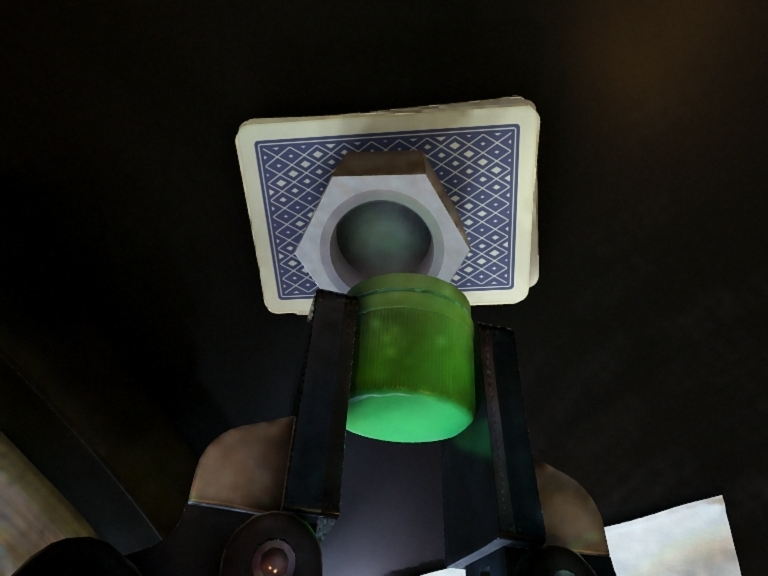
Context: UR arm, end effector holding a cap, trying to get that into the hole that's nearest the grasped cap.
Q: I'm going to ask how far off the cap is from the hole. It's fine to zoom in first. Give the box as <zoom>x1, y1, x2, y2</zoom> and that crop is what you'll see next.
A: <zoom>200, 50, 600, 450</zoom>
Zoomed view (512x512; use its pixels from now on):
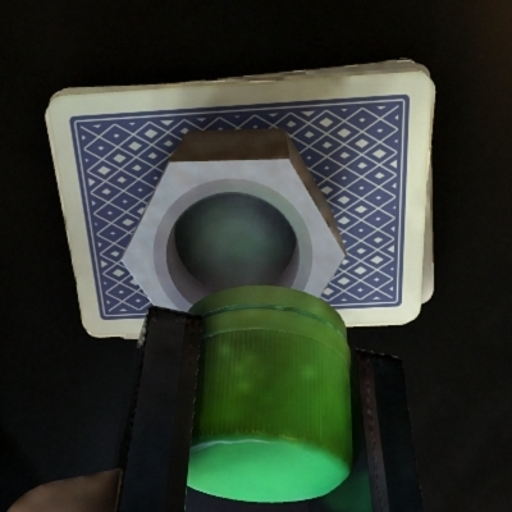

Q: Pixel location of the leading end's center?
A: [263, 332]

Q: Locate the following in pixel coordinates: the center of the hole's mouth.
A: [232, 257]

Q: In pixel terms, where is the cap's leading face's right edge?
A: [345, 337]

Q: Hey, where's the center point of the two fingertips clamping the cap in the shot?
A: [259, 365]

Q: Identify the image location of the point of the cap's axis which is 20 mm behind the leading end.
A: [258, 457]

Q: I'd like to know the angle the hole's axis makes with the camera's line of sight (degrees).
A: 20 degrees

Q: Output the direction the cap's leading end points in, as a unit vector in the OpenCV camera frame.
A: [0.06, -0.83, 0.56]

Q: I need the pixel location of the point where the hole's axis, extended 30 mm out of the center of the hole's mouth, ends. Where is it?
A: [224, 321]

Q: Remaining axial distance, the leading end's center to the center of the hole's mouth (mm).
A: 33 mm

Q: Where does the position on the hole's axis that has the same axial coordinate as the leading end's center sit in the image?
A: [223, 330]

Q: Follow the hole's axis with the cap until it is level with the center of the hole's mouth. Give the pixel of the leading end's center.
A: [263, 258]

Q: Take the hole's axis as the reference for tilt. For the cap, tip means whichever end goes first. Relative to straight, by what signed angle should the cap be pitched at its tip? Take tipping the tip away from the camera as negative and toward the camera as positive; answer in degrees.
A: -32°

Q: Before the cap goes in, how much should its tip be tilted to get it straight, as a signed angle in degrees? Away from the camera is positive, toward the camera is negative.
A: +32°

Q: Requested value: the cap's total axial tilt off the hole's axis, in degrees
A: 32 degrees
